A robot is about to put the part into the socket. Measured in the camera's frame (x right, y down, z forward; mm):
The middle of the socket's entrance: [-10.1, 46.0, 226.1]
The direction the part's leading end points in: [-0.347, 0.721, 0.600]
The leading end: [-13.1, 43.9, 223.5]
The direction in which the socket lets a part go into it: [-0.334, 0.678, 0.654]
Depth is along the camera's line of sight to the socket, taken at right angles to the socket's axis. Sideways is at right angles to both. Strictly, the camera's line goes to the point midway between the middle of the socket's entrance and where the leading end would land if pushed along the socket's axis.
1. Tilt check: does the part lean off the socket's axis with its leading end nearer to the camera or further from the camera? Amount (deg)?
Nearer, 4 deg

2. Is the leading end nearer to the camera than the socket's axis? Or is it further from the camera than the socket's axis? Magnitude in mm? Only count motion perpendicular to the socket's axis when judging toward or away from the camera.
Nearer, 1.8 mm

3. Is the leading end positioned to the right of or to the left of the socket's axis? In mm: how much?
Left, 3.5 mm
